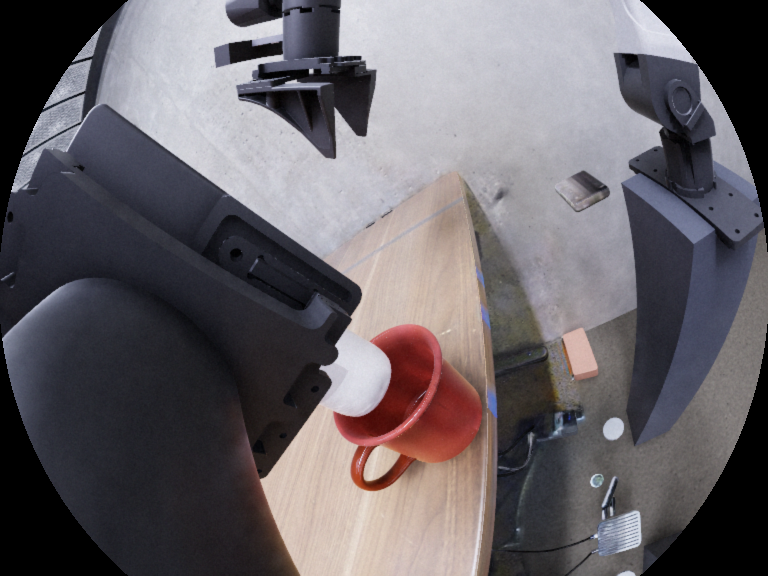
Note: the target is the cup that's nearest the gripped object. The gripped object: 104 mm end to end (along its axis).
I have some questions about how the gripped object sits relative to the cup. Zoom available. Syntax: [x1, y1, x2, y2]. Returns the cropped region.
[250, 290, 510, 550]
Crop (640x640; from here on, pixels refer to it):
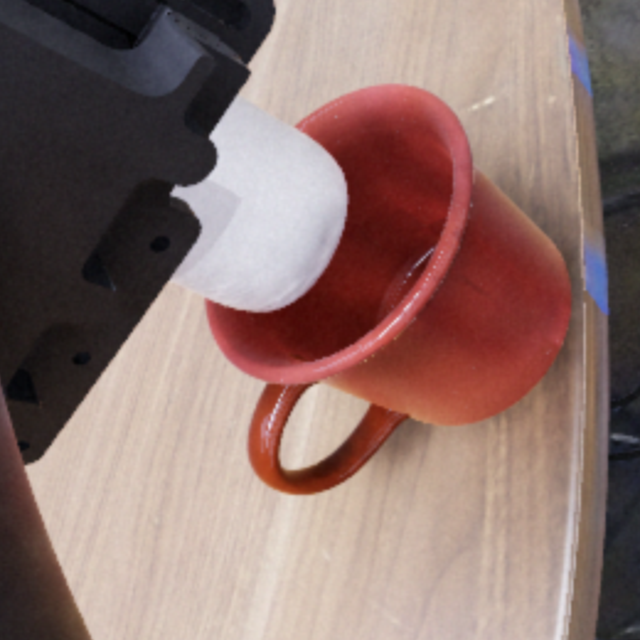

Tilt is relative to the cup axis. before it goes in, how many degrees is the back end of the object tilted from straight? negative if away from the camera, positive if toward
-5.5°

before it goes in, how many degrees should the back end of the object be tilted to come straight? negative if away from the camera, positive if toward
+5.5°

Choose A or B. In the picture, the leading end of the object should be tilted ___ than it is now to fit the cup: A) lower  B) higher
A

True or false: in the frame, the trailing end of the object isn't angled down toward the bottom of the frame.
False

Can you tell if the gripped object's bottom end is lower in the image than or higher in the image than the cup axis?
Lower

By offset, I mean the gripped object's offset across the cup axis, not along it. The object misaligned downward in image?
Yes

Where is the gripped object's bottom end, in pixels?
[298, 237]

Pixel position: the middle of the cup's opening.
[318, 219]

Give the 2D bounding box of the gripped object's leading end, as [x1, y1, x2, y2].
[252, 168, 351, 309]

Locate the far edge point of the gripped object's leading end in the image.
[270, 214]

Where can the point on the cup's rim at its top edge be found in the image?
[405, 93]

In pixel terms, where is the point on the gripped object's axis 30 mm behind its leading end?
[204, 189]

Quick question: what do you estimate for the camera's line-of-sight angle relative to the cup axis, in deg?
53.0 degrees

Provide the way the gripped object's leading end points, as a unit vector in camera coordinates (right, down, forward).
[0.75, 0.55, 0.37]

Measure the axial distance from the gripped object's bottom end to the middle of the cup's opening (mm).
3.8 mm

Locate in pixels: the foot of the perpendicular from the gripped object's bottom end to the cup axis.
[309, 212]

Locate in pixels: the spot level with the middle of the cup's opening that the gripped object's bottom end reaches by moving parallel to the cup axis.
[308, 243]
